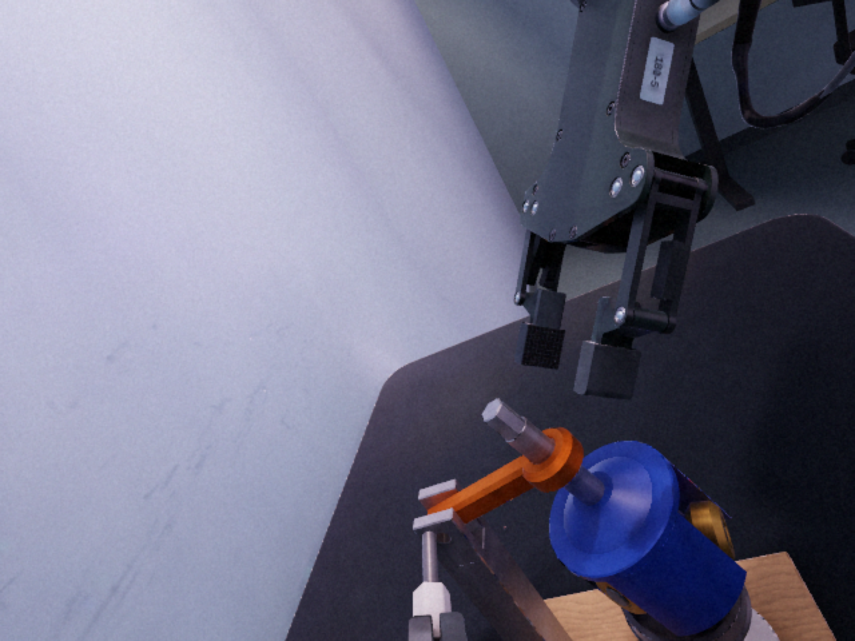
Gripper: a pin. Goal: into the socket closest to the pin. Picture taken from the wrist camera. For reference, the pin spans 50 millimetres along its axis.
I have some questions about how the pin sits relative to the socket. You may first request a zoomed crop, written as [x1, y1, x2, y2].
[370, 470, 510, 610]
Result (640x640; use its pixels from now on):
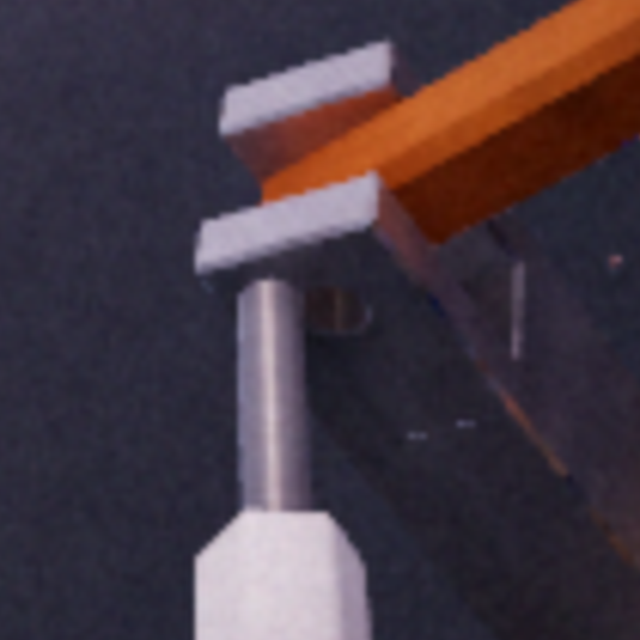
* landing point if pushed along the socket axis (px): (271, 279)
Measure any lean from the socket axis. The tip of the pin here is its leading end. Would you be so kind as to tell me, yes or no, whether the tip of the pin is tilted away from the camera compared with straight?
Yes
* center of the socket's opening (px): (331, 310)
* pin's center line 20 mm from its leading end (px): (276, 477)
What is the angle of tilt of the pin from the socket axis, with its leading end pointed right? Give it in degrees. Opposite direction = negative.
-9
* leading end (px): (269, 296)
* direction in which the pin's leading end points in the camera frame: [-0.03, -0.39, 0.92]
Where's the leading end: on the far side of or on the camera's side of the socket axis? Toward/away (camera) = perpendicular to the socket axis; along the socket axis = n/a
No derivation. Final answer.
camera's side
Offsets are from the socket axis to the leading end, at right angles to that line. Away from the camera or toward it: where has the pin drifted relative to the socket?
Toward it
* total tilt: 12°
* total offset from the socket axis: 7 mm
